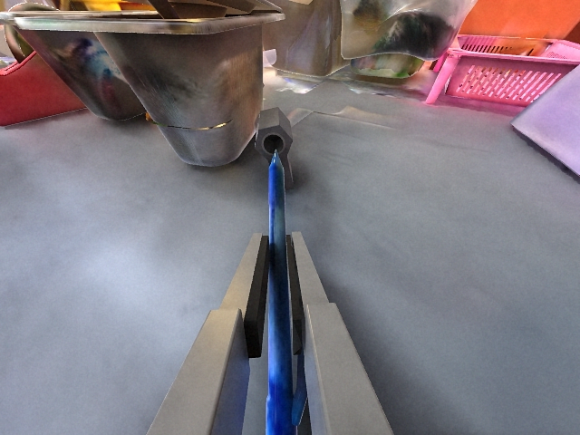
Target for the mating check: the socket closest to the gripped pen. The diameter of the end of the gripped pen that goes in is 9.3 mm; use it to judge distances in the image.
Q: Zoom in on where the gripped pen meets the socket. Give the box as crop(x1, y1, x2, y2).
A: crop(240, 80, 340, 180)
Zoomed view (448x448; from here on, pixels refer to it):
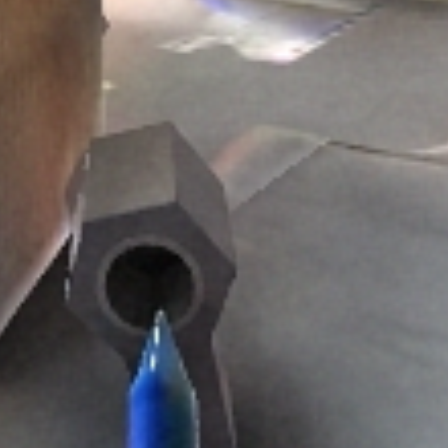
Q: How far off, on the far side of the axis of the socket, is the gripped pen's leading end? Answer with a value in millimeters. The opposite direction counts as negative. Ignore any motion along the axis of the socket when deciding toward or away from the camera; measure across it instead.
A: 2.3
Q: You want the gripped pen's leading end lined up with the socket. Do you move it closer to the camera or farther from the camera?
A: closer
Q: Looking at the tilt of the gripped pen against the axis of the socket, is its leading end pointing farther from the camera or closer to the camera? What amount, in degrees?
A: 11 degrees closer
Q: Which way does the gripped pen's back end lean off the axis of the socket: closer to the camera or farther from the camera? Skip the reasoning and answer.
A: farther
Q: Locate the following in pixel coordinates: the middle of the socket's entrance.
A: (150, 289)
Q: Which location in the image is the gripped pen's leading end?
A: (160, 312)
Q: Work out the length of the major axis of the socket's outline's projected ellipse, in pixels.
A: 91
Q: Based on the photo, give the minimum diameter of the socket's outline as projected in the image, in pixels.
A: 84
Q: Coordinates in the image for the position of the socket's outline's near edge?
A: (148, 244)
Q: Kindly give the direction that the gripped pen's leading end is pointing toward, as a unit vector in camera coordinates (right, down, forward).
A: [-0.06, -0.87, 0.49]
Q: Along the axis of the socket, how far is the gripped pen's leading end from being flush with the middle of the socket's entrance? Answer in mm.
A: 2.7 mm
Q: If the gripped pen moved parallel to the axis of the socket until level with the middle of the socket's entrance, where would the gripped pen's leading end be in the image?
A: (160, 303)
